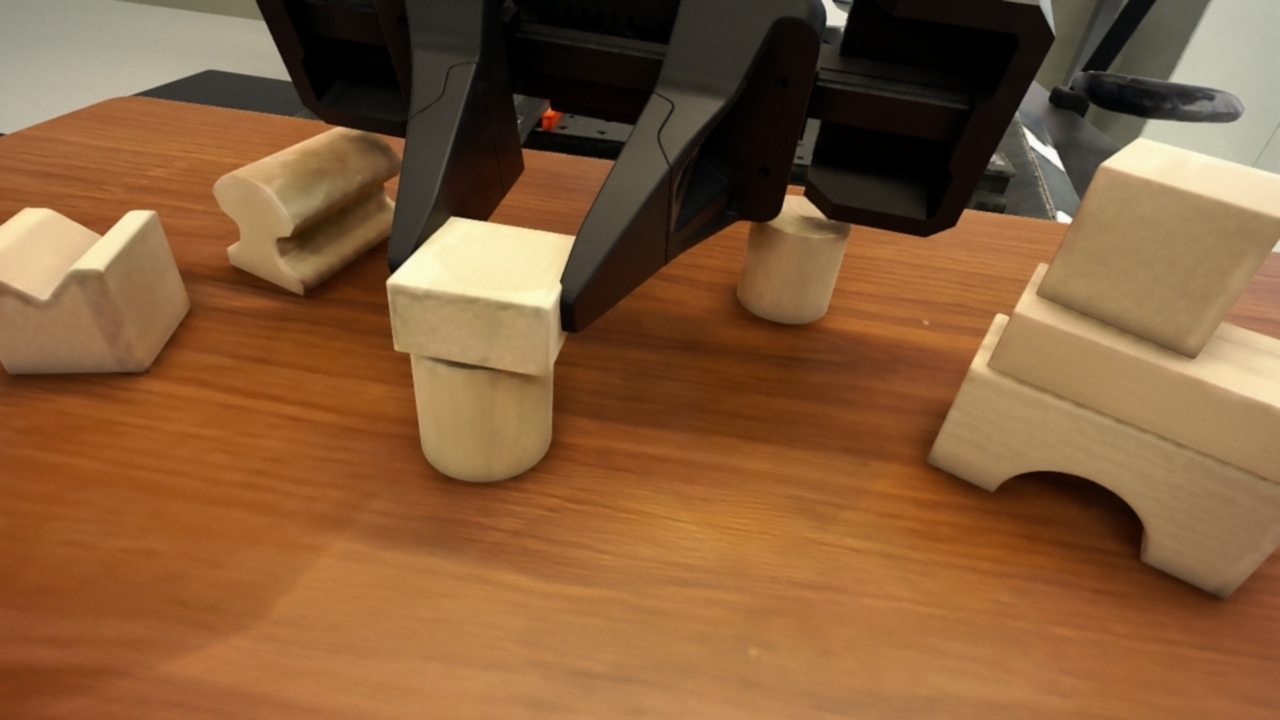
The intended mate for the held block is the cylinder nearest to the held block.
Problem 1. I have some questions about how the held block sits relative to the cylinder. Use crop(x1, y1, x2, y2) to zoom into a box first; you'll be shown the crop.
crop(330, 100, 660, 430)
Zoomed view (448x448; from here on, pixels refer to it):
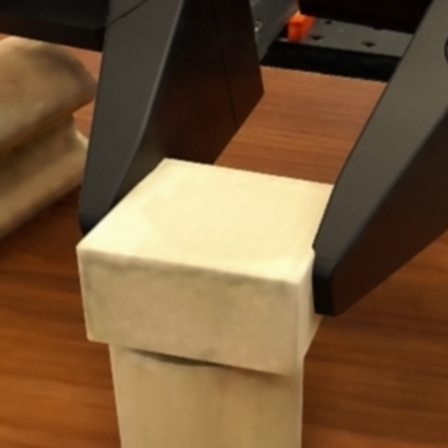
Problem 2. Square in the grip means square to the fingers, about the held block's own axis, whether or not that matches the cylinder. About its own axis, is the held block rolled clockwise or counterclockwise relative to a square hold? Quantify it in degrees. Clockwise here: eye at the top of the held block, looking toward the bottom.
Counterclockwise, 5°
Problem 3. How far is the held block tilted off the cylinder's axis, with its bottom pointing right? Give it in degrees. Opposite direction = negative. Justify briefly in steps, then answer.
Bottom at (225, 304)
10 mm back along its center line: (224, 244)
If it were straight, that would be at (223, 245)
The difference has a component of 1.3 px right
At about 7.27 px/mm, that's 1.3 / 7.27 = 0.2 mm
Its top leans asin(0.2 / 10) = 1° that way, so its bottom points left
Answer: -1
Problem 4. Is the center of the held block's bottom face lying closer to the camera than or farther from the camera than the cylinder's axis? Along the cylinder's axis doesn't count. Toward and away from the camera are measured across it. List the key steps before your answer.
Bottom at (225, 304), cylinder at (207, 307)
Gap along the axis ≈ 2.1 mm
Pushed straight on, it lands at (226, 316)
Its miss has a component of 9.5 px closer to the camera
Scale that way ≈ 3.76 px/mm
Offset = 9.5 / 3.76 = 2.5 mm
Answer: Closer
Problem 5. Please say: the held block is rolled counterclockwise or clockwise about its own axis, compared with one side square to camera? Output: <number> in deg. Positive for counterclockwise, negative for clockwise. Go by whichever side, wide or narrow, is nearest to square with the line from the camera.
-19
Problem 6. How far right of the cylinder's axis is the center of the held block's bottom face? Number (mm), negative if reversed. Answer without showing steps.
2.7
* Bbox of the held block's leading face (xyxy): [86, 242, 344, 379]
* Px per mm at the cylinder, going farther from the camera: 3.7
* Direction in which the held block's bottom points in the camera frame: [-0.10, 0.81, 0.57]
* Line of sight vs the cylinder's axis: 56°
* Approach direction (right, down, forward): [-0.09, 0.80, 0.59]
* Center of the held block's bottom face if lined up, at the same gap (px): (206, 295)
